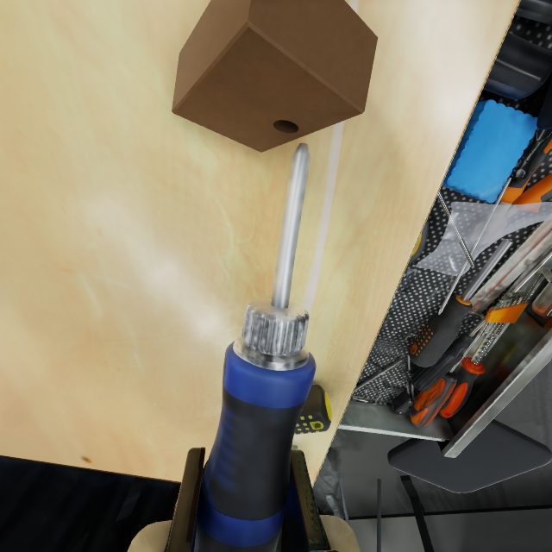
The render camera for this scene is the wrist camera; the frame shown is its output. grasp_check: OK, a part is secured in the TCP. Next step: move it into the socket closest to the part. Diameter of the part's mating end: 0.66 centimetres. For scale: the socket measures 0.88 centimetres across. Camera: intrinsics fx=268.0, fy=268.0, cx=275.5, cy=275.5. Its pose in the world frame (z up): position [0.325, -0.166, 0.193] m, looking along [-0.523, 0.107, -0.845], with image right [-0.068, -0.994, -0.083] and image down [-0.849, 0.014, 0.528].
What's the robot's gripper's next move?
Swing the part's back end 4° nearer to the camera, pivoting on its leading end. Move the part 7 mm to the left. Then push it straight in.
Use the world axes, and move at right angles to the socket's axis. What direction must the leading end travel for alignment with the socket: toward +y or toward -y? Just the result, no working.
+y
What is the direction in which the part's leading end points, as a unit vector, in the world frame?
[0.89, -0.20, -0.41]
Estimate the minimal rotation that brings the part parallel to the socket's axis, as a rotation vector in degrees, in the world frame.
[1, 4, 0]
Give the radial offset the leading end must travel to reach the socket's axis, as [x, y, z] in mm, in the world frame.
[1.5, 6.9, -0.1]
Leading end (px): [303, 144]
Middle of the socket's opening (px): [285, 126]
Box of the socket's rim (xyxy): [273, 120, 298, 133]
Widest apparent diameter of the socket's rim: 26 px
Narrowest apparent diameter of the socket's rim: 12 px
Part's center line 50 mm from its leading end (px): [278, 286]
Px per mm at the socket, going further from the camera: 1.4
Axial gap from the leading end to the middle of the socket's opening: 5 mm
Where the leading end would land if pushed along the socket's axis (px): [306, 130]
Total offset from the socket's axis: 7 mm
